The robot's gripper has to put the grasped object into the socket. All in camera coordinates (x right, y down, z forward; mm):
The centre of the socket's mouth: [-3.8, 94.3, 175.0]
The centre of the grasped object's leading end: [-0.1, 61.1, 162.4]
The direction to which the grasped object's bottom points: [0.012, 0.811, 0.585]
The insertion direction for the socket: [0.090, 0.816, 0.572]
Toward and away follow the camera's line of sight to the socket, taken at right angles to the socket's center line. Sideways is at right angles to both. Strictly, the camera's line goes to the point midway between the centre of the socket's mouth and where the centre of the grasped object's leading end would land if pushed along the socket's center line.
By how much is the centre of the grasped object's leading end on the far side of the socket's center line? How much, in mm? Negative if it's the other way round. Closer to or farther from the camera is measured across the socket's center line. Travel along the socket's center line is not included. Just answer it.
+7.4
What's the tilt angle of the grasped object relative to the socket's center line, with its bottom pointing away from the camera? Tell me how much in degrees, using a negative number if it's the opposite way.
+2
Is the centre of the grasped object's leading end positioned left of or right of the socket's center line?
right
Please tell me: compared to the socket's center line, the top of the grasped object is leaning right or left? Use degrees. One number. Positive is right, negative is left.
+4
